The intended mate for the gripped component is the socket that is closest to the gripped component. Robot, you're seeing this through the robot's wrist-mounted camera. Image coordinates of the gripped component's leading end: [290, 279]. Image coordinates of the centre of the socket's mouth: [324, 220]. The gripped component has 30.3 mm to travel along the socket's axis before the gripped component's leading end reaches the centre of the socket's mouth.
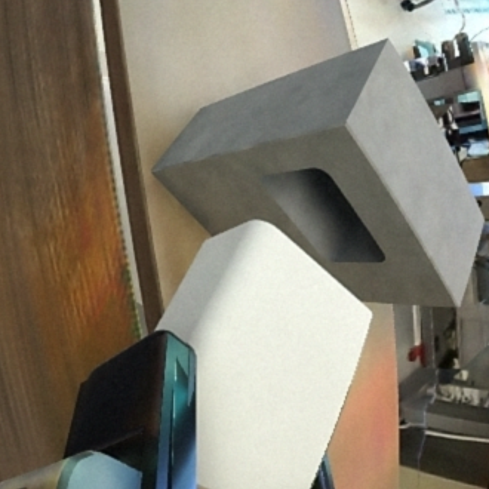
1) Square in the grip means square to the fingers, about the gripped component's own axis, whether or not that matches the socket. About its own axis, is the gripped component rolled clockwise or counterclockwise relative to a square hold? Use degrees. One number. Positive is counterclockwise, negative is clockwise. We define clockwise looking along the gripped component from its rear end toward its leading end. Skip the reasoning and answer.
10
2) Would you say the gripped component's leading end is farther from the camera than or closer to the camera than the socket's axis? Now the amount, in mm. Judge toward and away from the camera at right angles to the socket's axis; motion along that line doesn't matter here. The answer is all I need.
21.1 mm closer
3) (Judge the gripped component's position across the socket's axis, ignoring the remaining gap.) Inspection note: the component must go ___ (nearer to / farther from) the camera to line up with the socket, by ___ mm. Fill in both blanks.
Farther from, 21.1 mm
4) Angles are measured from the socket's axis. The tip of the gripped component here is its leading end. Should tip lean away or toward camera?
toward
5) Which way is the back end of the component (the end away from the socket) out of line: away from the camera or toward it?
Toward it
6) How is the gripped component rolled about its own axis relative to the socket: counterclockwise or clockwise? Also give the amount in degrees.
11° counterclockwise
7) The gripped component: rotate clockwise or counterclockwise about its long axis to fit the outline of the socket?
clockwise
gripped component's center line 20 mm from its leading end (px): [255, 359]
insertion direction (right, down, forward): [0.53, -0.71, 0.45]
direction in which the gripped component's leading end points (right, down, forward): [0.44, -0.72, 0.54]
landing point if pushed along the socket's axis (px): [342, 179]
